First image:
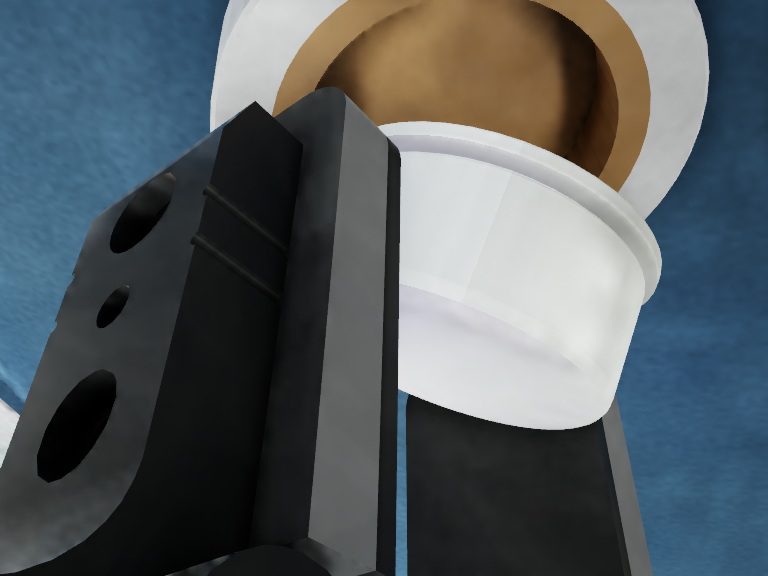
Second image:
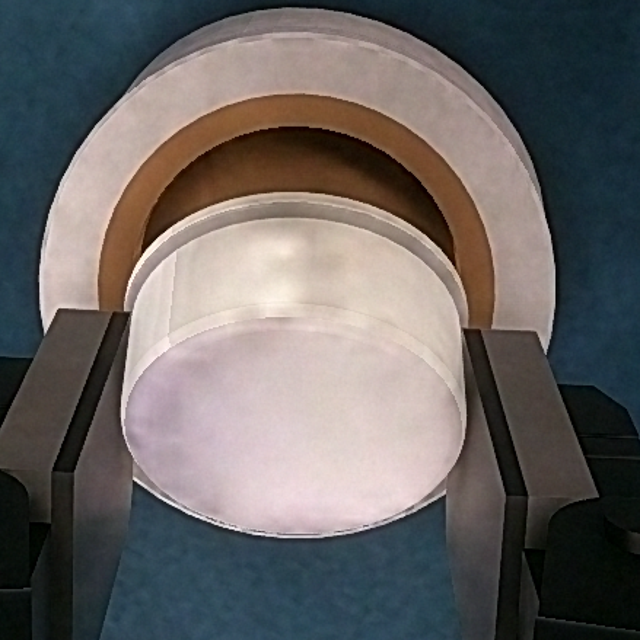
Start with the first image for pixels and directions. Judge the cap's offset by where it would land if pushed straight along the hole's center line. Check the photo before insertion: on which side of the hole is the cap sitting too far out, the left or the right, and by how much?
The right, 1 mm
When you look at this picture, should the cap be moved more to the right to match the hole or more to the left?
left
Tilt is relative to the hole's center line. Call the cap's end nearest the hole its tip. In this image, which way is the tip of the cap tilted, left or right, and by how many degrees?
Right, 30 degrees
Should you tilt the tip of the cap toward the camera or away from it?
away
